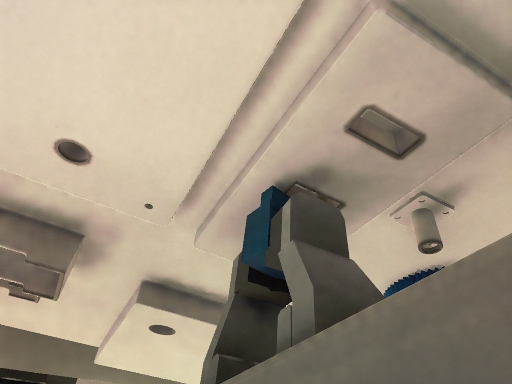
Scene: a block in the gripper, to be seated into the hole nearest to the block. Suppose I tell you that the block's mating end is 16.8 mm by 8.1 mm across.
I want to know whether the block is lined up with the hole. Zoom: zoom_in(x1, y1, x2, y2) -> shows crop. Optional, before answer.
zoom_in(180, 80, 380, 280)
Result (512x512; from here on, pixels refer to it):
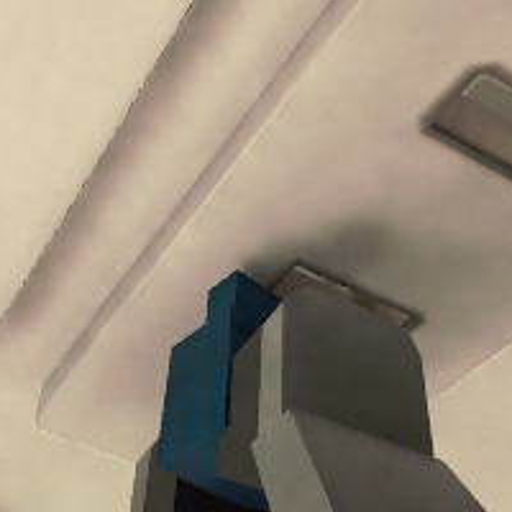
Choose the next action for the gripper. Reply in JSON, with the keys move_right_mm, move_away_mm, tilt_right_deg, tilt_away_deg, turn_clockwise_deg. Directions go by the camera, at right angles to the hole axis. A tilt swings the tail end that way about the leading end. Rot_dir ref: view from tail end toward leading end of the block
{"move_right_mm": 9.6, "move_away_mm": 4.8, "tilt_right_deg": 0, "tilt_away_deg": 0, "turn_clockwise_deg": -11}
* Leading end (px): [263, 312]
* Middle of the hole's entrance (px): [333, 315]
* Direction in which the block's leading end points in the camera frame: [0.09, -0.74, 0.67]
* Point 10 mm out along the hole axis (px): [335, 372]
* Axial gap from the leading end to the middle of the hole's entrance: 3.6 mm
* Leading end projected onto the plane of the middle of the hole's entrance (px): [264, 293]
